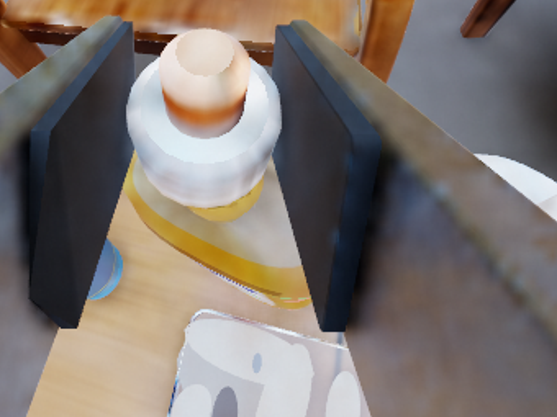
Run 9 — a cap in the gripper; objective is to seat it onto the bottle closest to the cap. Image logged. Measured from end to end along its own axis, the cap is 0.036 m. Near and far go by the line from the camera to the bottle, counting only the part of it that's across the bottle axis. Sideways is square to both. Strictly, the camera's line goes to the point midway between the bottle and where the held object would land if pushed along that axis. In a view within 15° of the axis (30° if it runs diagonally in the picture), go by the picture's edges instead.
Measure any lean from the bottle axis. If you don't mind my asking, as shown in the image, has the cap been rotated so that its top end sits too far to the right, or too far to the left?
Its top end sits 10° too far to the right.
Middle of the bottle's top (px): (213,160)
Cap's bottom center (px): (204,141)
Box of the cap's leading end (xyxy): [138, 84, 270, 207]
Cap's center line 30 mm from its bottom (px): (204,72)
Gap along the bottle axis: 14.6 mm
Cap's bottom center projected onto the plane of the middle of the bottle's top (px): (214,161)
